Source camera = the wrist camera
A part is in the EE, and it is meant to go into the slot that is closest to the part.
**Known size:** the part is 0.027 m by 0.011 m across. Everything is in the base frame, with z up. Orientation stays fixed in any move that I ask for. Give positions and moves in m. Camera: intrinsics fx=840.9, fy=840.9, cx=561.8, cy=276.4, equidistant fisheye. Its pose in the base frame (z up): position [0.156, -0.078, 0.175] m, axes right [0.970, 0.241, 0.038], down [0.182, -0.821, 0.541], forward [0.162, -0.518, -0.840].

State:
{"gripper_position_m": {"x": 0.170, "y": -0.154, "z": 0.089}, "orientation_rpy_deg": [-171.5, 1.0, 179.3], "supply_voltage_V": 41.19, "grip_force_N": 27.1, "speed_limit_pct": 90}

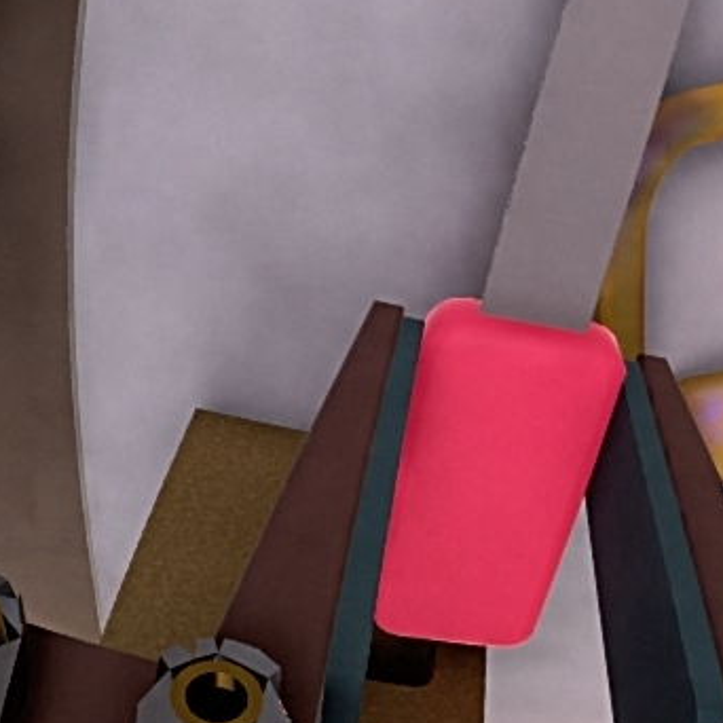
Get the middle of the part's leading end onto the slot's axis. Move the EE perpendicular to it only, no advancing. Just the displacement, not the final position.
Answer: {"x": -0.015, "y": 0.000, "z": 0.003}

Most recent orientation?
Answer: [-171.5, 1.0, 179.3]

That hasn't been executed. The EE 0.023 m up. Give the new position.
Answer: {"x": 0.170, "y": -0.154, "z": 0.112}
